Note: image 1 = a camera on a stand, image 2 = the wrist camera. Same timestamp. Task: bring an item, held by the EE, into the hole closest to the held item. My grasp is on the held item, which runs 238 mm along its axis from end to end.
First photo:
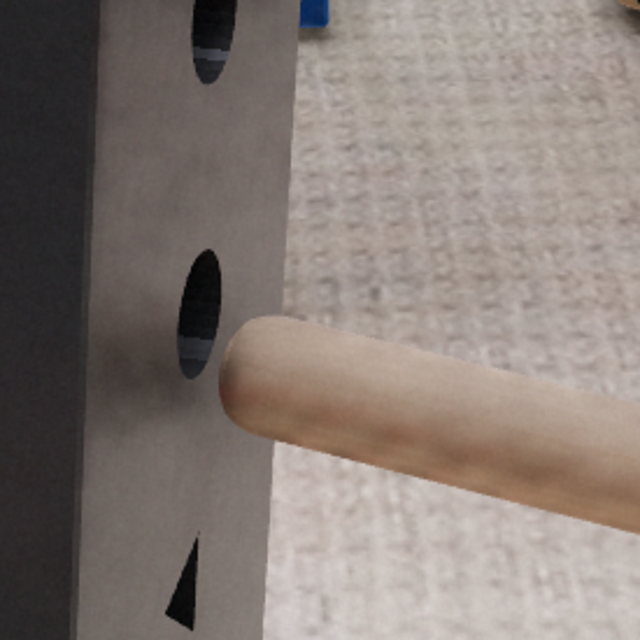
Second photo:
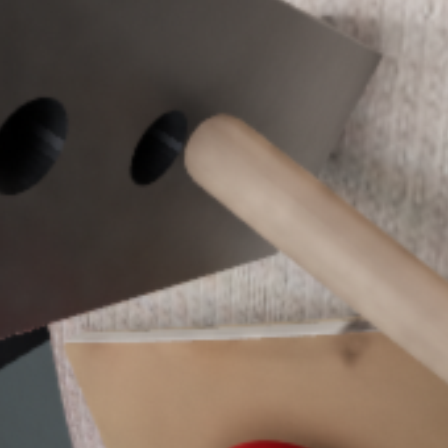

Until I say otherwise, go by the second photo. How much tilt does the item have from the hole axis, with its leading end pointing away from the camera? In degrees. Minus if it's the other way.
-5

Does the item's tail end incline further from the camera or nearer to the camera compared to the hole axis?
Further
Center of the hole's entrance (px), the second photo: [159, 148]
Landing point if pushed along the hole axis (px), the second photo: [188, 129]
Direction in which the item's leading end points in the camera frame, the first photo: [-0.91, -0.23, 0.35]
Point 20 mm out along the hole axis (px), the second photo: [240, 200]
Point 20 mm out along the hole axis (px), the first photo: [358, 337]

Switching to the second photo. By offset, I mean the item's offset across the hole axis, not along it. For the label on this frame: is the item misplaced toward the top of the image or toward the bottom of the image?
Top
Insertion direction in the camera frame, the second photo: [-0.83, -0.52, 0.22]
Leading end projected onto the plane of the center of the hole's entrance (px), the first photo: [208, 362]
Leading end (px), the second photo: [200, 136]

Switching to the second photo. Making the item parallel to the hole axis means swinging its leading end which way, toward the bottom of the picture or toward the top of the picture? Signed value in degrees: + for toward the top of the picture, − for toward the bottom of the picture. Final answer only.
-5

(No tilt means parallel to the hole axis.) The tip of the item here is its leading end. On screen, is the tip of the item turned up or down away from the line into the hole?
up
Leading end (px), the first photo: [232, 366]
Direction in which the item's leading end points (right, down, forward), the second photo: [-0.79, -0.60, 0.14]
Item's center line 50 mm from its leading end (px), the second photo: [404, 291]

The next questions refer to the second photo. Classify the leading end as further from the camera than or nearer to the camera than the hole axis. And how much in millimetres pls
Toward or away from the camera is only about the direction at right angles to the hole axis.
Further, 6 mm
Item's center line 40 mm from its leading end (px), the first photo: [538, 441]
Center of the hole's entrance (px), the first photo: [199, 314]
